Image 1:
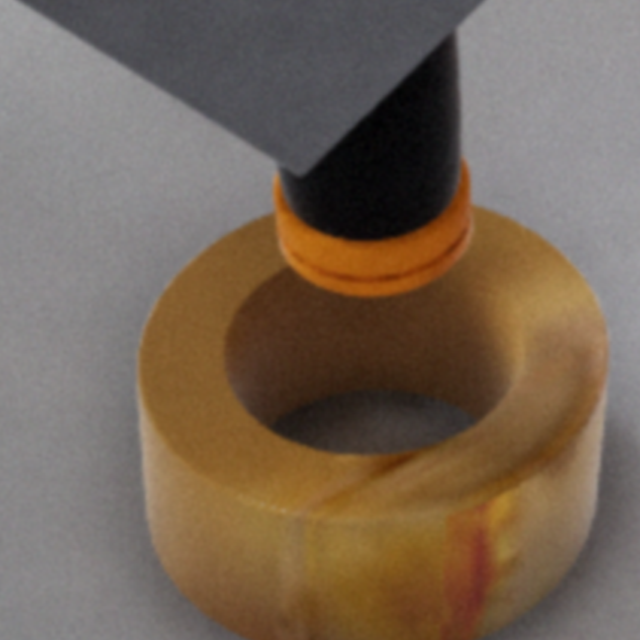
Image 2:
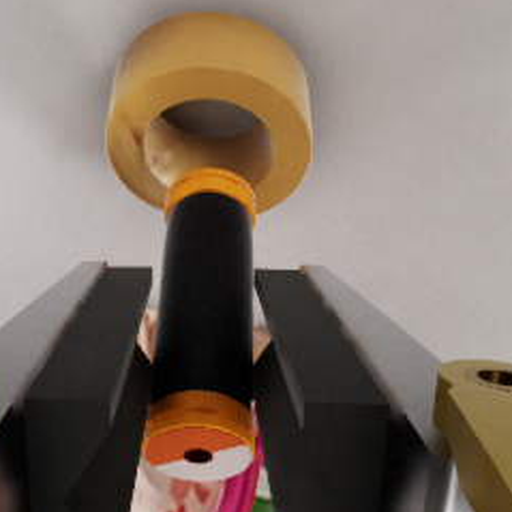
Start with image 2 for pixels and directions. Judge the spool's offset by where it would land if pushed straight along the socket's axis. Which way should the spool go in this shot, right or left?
It should go left.
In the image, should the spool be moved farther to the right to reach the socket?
No
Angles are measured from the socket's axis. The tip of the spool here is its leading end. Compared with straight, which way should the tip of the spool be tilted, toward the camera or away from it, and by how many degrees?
Toward the camera, 3.8°
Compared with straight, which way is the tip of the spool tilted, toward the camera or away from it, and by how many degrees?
Away from the camera, 3.8°
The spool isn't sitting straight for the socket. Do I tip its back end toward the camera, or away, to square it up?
Away
